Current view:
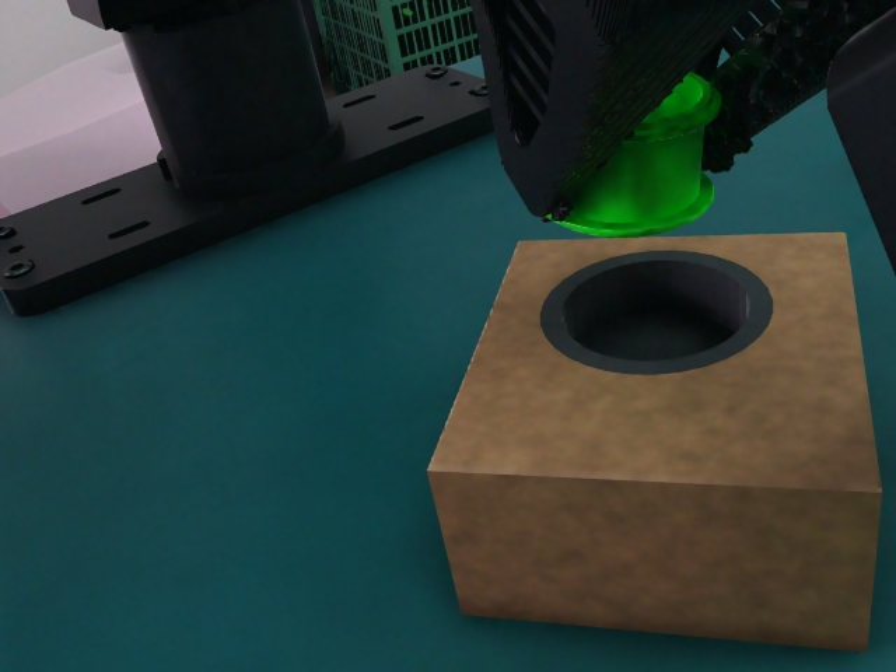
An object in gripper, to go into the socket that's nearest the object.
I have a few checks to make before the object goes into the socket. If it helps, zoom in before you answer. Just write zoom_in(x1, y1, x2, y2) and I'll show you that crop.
zoom_in(400, 40, 850, 490)
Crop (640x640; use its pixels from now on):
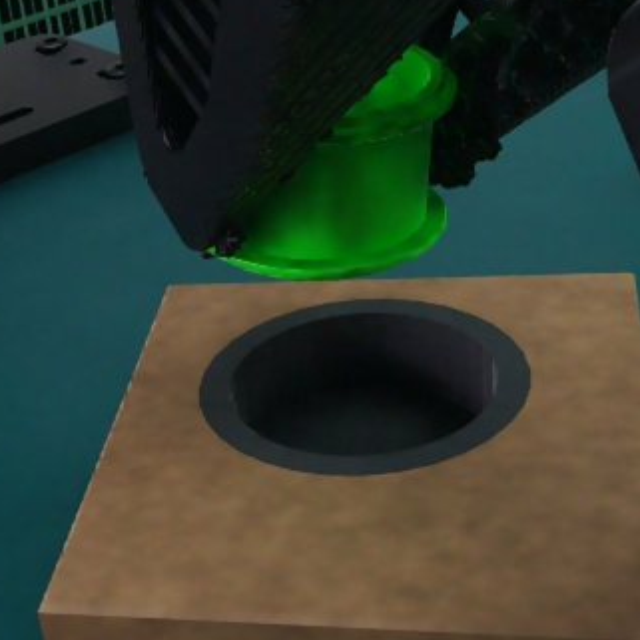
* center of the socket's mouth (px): (360, 379)
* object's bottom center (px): (314, 226)
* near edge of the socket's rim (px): (367, 455)
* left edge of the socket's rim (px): (228, 389)
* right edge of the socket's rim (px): (496, 368)
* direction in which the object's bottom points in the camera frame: [0.07, 0.82, 0.56]
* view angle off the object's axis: 63.2 deg
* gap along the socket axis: 19.8 mm
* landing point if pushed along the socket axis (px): (324, 350)
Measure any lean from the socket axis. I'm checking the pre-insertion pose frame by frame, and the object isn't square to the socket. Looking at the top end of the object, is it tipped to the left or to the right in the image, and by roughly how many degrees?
To the right, about 5.8°
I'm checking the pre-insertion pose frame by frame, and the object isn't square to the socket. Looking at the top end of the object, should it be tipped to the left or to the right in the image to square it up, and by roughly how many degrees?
To the left, about 5.8°
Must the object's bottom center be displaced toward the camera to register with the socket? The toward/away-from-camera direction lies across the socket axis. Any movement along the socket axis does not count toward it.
yes
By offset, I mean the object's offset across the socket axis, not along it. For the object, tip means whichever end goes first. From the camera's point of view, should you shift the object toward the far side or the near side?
The near side
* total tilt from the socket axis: 5.8 deg
